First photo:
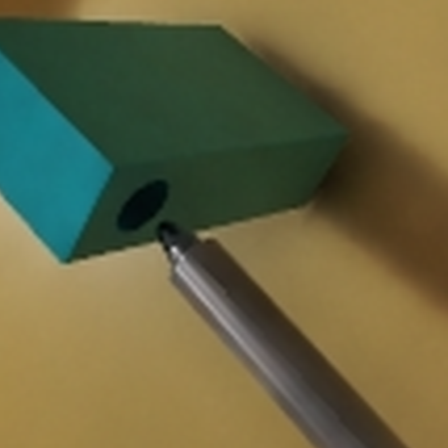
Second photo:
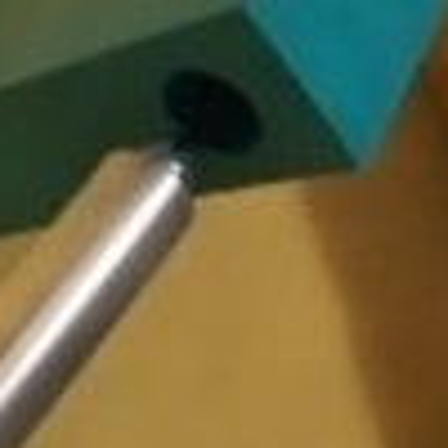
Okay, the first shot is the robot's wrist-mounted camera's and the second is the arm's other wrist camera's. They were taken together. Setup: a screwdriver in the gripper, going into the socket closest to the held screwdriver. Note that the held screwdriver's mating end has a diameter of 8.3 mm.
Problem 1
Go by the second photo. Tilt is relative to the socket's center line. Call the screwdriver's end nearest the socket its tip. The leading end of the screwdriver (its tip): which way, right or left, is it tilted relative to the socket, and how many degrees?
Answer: Right, 4°
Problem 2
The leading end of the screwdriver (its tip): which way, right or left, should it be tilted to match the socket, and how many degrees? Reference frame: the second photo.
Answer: Left, 4°
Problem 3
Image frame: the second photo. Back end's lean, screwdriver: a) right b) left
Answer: b
